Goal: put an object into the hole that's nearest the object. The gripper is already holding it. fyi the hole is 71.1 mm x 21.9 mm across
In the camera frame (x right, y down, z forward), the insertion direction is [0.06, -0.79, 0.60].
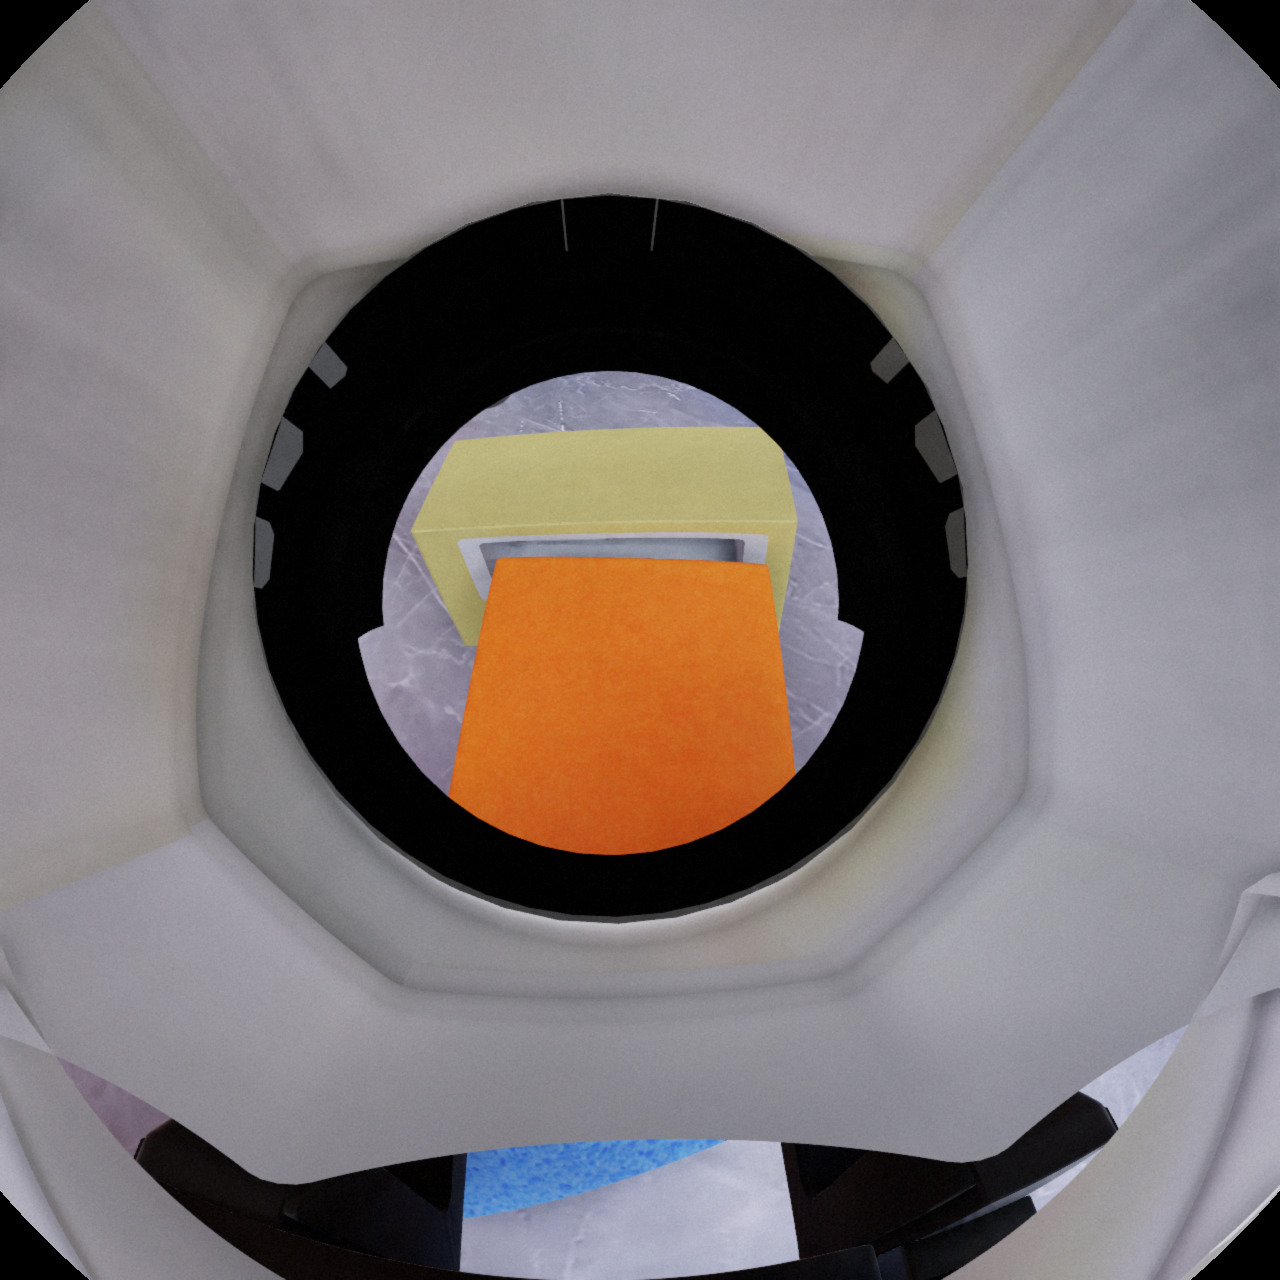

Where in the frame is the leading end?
(632, 582)
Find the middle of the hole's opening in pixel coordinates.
(611, 567)
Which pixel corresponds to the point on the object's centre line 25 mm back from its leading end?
(629, 658)
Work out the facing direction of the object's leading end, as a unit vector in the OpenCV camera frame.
[0.03, -0.79, 0.61]
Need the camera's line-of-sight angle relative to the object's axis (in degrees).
47
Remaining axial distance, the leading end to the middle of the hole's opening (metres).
0.0051 m
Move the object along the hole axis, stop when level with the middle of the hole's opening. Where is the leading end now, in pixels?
(633, 568)
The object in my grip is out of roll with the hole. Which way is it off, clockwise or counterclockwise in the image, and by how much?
Clockwise, by 5°.
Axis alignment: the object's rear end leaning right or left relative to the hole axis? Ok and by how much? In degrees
2° right
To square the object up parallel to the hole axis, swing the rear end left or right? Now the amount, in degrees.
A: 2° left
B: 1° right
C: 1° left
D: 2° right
A
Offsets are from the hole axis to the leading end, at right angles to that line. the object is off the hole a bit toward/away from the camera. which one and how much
toward, 0.7 mm
